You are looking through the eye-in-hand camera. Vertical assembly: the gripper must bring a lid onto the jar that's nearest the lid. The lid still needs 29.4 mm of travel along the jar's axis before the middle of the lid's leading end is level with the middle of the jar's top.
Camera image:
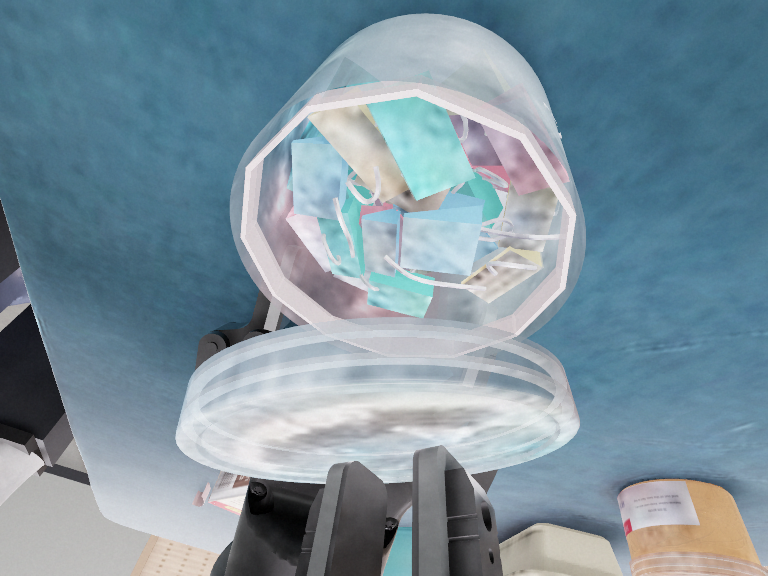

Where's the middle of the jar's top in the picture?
(397, 262)
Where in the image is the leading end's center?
(379, 407)
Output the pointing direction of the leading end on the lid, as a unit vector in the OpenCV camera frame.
[-0.04, -0.82, 0.57]
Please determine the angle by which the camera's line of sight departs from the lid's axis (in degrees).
72°
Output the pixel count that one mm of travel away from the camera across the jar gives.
2.6
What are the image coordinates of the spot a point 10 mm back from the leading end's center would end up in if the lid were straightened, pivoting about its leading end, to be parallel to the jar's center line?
(372, 440)
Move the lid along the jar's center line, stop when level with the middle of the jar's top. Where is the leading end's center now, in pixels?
(394, 328)
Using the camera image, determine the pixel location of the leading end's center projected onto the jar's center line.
(379, 344)
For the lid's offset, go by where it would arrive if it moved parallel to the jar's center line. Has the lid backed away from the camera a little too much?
Yes
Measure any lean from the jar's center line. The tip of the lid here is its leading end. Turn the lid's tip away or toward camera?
away
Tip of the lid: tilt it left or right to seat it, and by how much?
Right by 13°
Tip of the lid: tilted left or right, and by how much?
Left by 13°
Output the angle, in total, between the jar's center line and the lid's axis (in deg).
16°
